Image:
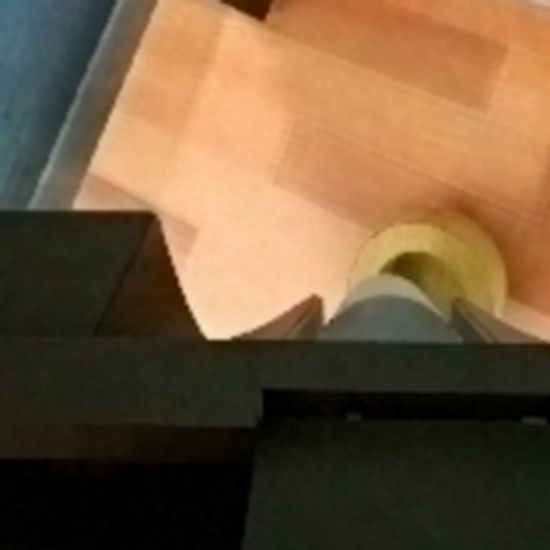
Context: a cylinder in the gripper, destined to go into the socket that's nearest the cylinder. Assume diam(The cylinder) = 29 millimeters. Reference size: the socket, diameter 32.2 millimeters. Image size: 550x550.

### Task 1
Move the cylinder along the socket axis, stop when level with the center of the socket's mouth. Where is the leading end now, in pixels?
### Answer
(408, 303)
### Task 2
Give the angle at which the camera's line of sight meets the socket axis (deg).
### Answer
18 degrees
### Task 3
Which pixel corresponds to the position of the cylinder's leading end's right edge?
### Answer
(436, 332)
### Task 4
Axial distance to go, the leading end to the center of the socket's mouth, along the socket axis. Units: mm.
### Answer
Can't tell exactly from this far: probably 14 to 40 mm. A closer look would settle it.
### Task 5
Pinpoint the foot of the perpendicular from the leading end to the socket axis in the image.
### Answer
(396, 330)
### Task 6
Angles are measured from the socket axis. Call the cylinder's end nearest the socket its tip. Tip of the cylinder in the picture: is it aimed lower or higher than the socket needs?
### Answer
lower
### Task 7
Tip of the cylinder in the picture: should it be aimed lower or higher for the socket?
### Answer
higher
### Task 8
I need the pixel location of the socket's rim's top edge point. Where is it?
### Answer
(416, 251)
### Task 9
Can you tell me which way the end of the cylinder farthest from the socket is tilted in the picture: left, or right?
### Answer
Right
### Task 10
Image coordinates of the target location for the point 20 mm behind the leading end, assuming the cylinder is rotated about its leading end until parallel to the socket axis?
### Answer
(366, 351)
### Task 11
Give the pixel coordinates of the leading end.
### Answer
(385, 329)
